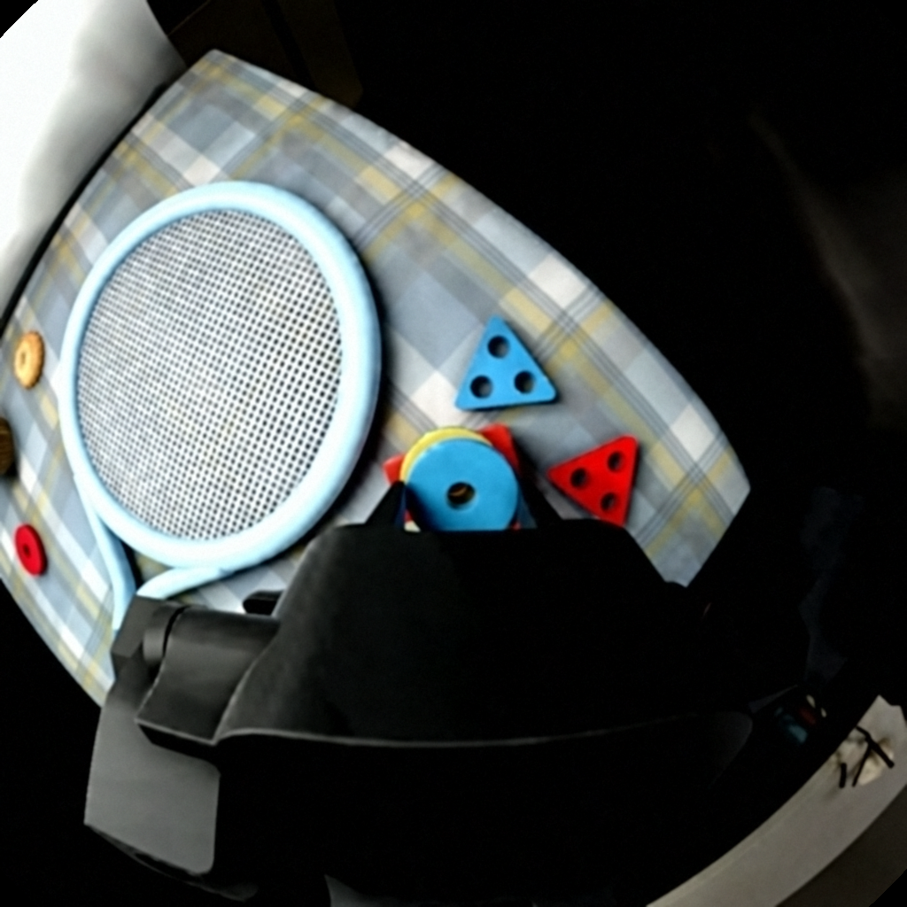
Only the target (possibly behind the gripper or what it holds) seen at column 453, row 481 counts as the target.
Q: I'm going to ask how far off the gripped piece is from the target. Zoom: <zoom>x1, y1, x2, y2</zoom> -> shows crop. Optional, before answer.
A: <zoom>330, 350, 550, 570</zoom>
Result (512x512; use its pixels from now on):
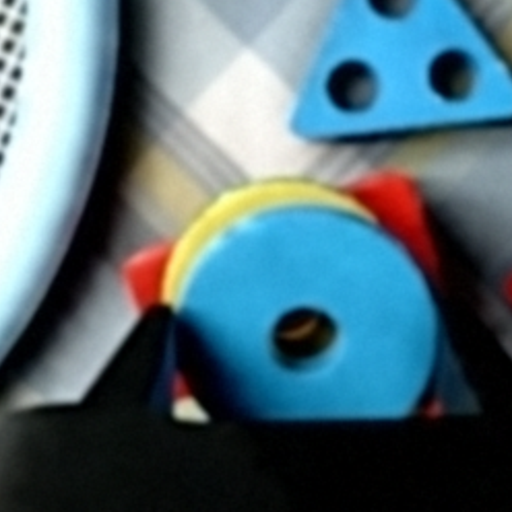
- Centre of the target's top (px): (286, 306)
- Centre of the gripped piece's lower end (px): (304, 325)
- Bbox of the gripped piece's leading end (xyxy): [177, 202, 430, 438]
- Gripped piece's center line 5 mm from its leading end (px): (305, 336)
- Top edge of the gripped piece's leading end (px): (305, 201)
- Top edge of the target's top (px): (286, 181)
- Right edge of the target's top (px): (410, 305)
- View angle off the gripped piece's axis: 20°
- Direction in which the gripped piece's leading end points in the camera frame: [-0.01, -0.26, 0.97]
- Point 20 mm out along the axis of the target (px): (287, 327)

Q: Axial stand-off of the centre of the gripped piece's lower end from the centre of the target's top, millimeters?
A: Can't tell exactly from nearly end-on: about 0 to 11 mm. A look from the side would help.
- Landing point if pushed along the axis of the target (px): (304, 320)
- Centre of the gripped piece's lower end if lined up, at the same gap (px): (286, 311)
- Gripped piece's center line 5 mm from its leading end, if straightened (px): (305, 331)

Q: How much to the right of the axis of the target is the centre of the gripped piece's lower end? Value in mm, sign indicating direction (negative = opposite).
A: 3.1

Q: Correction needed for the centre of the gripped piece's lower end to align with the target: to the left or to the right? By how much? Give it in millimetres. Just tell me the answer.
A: Left, 3.1 mm

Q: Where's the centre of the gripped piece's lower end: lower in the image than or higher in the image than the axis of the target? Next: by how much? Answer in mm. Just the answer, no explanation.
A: Lower, 2.5 mm

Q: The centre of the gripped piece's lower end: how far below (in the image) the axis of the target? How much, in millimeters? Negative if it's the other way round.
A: 2.5

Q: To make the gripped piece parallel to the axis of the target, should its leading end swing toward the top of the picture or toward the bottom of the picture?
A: Down

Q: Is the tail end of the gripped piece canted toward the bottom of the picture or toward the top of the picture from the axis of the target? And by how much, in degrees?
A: Down, 9°
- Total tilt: 9°
